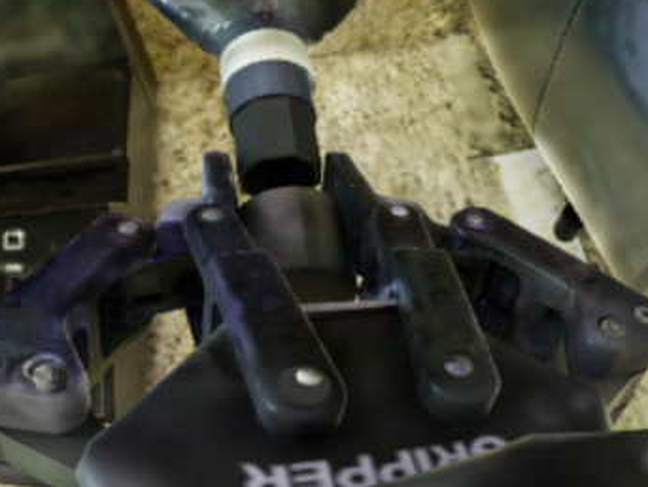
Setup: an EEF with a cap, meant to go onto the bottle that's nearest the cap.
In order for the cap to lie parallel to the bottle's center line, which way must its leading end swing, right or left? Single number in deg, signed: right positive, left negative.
1

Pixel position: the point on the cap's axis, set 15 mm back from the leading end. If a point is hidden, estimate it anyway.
(291, 269)

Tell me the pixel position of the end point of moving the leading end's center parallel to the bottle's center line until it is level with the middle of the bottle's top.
(279, 174)

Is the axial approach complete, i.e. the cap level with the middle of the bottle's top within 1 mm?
No

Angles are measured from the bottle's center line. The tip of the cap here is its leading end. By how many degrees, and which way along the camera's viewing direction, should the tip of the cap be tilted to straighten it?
11° toward the camera

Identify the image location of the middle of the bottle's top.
(280, 179)

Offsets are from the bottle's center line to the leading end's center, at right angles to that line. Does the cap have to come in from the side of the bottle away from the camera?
No

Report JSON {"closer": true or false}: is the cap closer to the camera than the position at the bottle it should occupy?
{"closer": true}

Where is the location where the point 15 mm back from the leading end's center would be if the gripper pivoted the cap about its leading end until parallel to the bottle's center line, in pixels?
(291, 274)

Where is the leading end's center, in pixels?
(285, 225)

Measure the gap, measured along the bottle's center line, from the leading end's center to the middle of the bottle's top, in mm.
17.0

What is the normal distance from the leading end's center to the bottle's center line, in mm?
2.4
